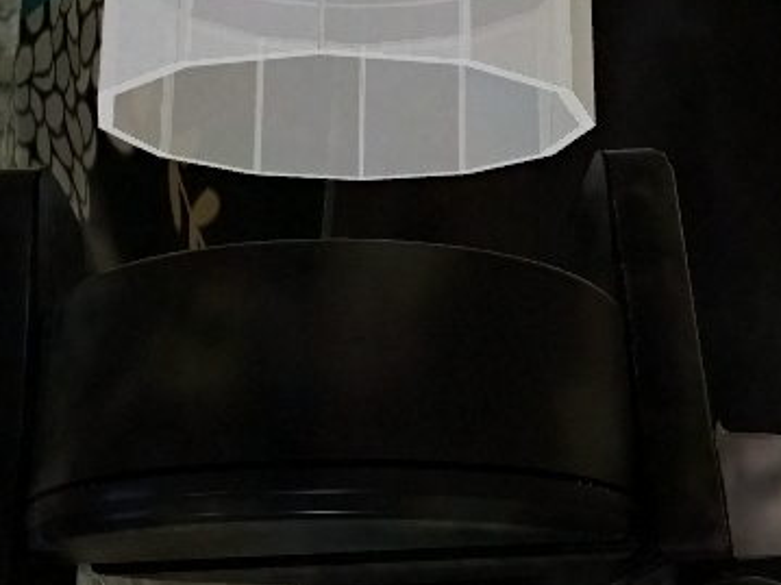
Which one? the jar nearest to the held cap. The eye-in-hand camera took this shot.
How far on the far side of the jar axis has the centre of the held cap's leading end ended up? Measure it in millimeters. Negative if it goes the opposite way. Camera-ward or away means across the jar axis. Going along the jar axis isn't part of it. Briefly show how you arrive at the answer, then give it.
Leading end at (336, 330), jar at (344, 126)
Gap along the axis ≈ 18.9 mm
Pushed straight on, it lands at (340, 134)
Its miss has a component of 8.2 px away from the camera
Scale that way ≈ 2.62 px/mm
Offset = 8.2 / 2.62 = 3.1 mm
Answer: 3.1
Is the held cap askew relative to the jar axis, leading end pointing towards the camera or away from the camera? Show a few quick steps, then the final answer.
If it were straight, the held cap would be seen about 84° from end-on
It's seen about 75° from end-on
Its rear end leans 84 - 75 = 9° towards the camera, so its leading end points away from the camera
Answer: Away
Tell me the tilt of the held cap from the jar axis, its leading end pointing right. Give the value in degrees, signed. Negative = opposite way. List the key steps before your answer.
Leading end at (336, 330)
20 mm back along its center line: (335, 554)
If it were straight, that would be at (332, 555)
The difference has a component of 3.4 px right
At about 11.32 px/mm, that's 3.4 / 11.32 = 0.3 mm
Its rear end leans asin(0.3 / 20) = 1° that way, so its leading end points left
Answer: -1
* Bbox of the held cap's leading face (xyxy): [44, 234, 622, 394]
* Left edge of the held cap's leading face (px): (49, 330)
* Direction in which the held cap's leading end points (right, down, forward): [-0.01, -0.91, 0.41]
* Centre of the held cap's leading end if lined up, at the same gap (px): (341, 327)
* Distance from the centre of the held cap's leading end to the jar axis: 3.2 mm
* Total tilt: 10°
